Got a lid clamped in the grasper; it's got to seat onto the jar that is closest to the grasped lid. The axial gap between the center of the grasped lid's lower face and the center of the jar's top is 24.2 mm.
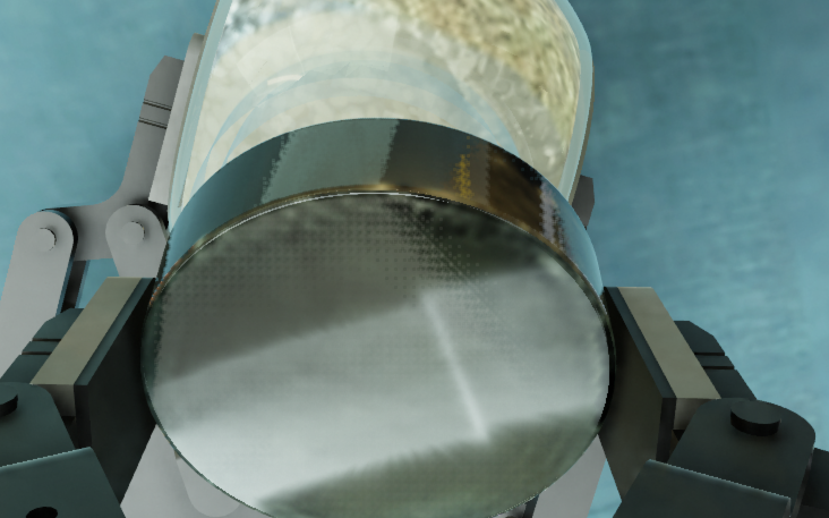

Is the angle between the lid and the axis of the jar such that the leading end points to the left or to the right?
Left
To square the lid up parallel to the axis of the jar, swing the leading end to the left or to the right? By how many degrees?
Right, 1.9°
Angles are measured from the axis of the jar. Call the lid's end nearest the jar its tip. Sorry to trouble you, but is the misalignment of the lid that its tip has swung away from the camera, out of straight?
No
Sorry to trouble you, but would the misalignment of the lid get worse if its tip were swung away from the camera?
No
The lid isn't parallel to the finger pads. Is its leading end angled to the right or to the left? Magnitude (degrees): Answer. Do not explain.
Right, 0.2°
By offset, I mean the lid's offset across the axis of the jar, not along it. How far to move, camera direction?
2.5 mm away from the camera.
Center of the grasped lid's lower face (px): x=379, y=305
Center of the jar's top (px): x=358, y=247
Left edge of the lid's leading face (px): x=160, y=287
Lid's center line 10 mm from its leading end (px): x=377, y=351
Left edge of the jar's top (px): x=183, y=228
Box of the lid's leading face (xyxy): [162, 114, 598, 455]
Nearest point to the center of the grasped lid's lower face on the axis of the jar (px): x=349, y=317
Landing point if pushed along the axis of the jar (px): x=384, y=236
